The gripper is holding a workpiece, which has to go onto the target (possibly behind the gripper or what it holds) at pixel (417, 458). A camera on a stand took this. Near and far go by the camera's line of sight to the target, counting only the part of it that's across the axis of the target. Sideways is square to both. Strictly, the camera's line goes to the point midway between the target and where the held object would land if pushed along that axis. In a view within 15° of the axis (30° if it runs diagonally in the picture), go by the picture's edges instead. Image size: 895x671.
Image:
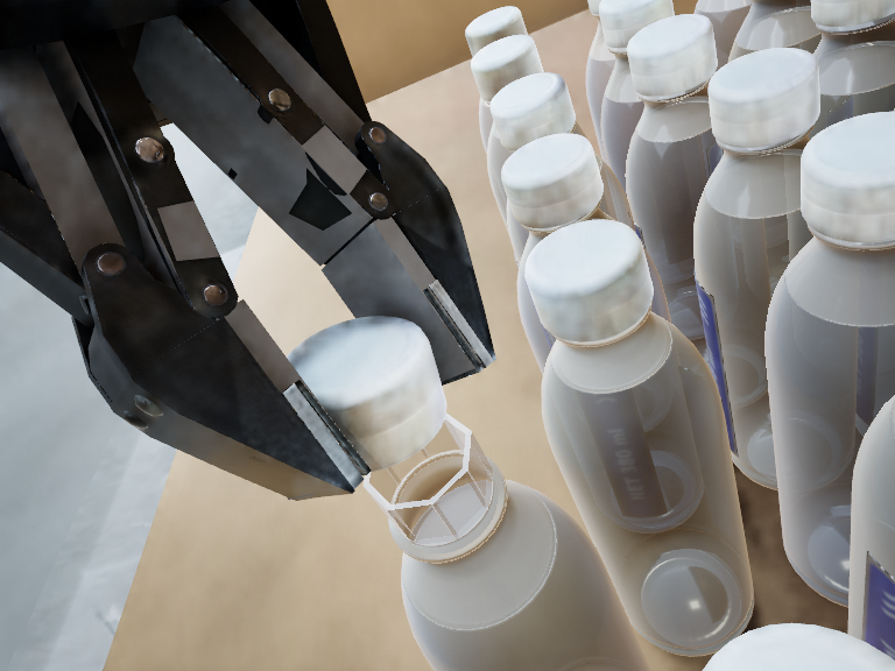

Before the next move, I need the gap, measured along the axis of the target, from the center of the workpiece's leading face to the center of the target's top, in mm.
13 mm
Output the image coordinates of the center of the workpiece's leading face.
[373, 422]
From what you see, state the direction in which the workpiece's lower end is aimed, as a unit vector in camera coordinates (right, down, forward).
[0.21, 0.84, 0.50]
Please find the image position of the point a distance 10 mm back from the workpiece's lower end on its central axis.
[360, 384]
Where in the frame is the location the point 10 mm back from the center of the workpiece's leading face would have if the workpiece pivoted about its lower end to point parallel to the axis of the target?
[352, 392]
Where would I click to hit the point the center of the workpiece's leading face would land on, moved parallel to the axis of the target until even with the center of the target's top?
[398, 458]
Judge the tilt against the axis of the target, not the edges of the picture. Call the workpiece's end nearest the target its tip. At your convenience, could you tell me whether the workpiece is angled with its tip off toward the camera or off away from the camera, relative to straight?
Toward
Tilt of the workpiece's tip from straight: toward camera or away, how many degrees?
Toward, 5°
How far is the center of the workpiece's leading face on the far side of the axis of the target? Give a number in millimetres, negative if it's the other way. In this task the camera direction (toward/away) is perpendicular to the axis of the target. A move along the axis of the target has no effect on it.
3
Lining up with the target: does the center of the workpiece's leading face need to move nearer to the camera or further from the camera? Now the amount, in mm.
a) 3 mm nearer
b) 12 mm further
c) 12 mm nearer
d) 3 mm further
a
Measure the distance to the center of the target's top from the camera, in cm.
14.8 cm
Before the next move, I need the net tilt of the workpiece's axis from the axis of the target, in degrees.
14°
